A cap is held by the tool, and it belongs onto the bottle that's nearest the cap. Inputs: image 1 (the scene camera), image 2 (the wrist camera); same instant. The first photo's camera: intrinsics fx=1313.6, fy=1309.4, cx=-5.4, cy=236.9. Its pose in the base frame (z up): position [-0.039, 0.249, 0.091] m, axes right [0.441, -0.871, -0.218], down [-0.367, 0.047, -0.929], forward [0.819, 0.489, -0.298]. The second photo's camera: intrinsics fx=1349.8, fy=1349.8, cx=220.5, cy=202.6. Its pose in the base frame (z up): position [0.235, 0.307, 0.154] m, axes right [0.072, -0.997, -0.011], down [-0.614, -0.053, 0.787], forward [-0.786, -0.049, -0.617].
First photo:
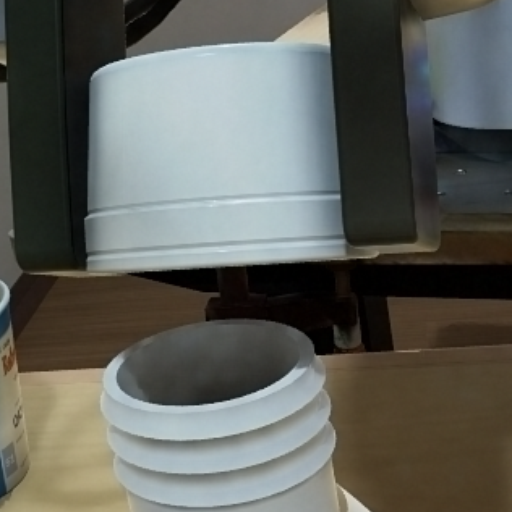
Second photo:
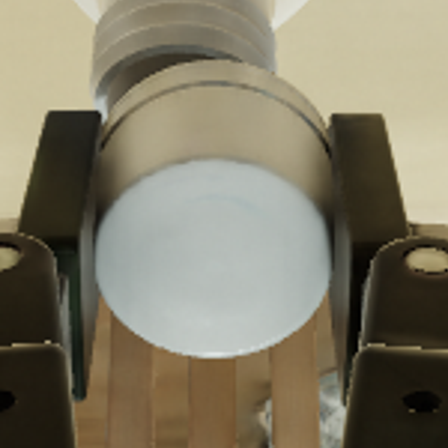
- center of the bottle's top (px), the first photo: (206, 362)
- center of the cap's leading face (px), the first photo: (230, 266)
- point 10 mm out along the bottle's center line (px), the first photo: (192, 285)
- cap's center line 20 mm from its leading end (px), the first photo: (218, 92)
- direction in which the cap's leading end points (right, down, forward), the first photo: [0.06, 1.00, -0.03]
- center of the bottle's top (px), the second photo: (182, 106)
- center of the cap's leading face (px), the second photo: (215, 169)
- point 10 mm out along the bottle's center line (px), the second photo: (180, 161)
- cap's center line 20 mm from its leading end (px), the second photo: (213, 249)
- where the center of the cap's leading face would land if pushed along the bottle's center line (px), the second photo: (216, 104)
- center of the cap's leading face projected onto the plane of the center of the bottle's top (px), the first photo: (246, 359)
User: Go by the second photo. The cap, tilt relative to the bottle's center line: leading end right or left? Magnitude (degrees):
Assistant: 0°
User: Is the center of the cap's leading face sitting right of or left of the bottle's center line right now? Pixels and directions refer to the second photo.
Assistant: right
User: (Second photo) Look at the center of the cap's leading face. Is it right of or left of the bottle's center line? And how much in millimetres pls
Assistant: right, 4.7 mm
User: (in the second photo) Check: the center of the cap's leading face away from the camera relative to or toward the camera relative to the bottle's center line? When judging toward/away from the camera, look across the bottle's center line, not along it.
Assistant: toward
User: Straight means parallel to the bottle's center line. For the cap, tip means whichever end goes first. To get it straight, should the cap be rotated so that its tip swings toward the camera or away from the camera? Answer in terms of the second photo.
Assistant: Toward the camera
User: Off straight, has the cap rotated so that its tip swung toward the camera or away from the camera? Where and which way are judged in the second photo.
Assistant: Away from the camera
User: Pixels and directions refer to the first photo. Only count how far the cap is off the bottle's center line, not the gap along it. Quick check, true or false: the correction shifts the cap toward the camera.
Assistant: False
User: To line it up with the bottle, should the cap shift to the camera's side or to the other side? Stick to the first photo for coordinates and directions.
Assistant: the other side
